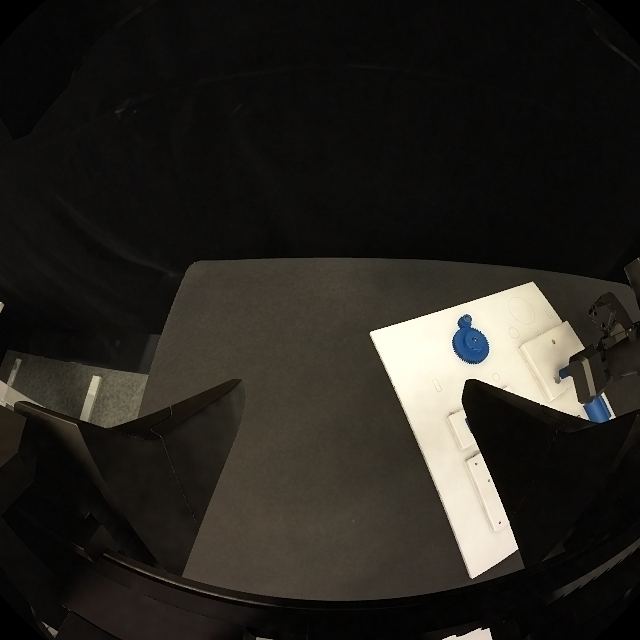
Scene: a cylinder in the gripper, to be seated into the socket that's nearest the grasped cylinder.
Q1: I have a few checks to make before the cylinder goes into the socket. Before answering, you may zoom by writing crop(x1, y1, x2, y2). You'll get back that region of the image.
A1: crop(520, 320, 620, 420)
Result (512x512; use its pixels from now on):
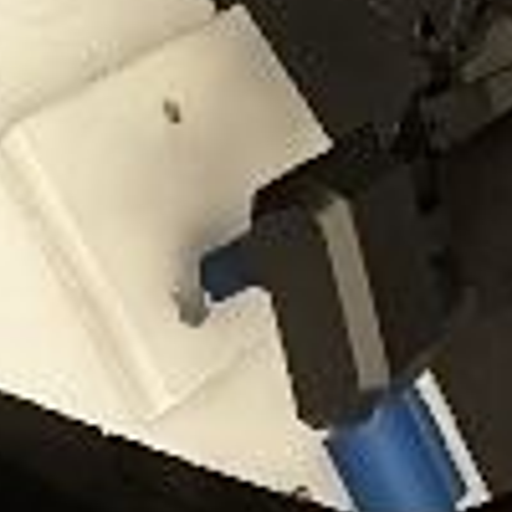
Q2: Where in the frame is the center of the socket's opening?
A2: (190, 302)
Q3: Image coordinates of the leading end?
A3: (213, 278)
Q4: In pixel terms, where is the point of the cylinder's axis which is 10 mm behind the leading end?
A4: (233, 267)
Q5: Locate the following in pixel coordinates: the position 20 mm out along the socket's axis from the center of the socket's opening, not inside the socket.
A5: (227, 274)
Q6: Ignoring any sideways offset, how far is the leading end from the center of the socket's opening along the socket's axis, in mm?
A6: 4.7 mm
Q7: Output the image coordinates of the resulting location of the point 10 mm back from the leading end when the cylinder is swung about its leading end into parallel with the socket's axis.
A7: (231, 264)
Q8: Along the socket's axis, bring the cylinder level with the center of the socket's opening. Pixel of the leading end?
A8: (204, 284)
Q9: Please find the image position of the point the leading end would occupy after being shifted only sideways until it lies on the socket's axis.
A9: (198, 296)
